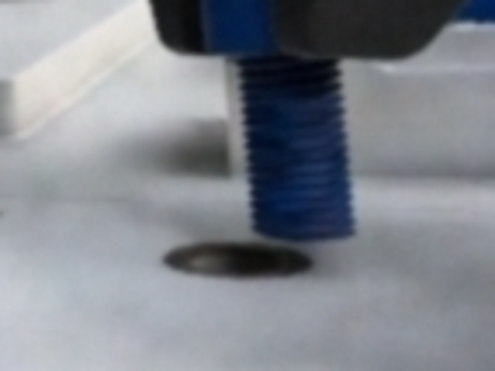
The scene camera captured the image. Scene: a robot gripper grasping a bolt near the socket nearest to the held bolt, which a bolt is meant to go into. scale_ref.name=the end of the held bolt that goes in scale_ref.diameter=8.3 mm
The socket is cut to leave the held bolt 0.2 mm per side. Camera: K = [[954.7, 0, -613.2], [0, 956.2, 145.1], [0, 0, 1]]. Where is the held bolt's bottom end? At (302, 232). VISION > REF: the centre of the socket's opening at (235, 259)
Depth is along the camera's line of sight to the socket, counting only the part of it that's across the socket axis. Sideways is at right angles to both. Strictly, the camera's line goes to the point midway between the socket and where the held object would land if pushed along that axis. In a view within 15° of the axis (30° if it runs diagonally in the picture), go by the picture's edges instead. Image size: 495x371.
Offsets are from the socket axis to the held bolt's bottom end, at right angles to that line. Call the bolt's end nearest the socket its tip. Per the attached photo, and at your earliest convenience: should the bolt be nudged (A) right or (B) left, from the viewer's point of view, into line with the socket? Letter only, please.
B

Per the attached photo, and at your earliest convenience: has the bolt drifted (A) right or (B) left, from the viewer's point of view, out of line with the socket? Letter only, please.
A

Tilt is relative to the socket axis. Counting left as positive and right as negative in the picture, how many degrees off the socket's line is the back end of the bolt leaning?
2°

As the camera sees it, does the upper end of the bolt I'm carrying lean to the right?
No

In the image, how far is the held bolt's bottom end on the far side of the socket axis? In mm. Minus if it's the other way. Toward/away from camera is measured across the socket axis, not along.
-1.4

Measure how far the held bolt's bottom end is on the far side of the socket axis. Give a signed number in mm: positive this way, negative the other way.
-1.4

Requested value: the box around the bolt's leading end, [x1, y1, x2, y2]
[251, 222, 356, 242]

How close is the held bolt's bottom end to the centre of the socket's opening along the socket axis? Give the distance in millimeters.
3.9 mm

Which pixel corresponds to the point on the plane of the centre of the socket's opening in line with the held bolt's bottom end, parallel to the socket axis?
(303, 266)

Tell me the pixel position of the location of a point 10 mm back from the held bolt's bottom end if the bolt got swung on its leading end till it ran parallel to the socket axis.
(299, 142)
